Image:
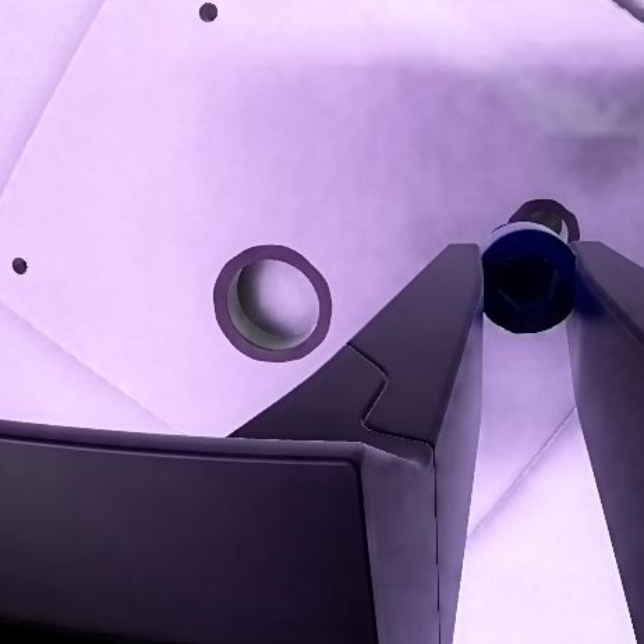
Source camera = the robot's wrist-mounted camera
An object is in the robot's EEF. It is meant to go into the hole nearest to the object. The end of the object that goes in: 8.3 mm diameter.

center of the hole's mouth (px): (542, 236)
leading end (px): (511, 249)
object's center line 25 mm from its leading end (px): (526, 278)
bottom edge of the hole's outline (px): (542, 261)
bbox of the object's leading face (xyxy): [484, 222, 538, 276]
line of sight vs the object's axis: 9°
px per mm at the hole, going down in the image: 5.7
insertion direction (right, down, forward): [0.02, -0.14, 0.99]
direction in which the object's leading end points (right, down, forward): [0.00, -0.03, 1.00]
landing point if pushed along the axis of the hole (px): (507, 227)
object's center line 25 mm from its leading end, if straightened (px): (522, 299)
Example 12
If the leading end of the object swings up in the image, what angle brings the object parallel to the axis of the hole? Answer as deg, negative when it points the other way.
6
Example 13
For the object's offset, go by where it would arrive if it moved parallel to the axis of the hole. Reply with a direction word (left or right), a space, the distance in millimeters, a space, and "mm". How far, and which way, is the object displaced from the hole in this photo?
left 6.1 mm
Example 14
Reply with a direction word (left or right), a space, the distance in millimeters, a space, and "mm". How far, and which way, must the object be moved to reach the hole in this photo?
right 6.1 mm
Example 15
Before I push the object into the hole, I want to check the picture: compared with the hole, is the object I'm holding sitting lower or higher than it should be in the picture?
higher
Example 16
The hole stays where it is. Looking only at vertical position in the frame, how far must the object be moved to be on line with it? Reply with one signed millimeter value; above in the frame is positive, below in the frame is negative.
-1.5 mm
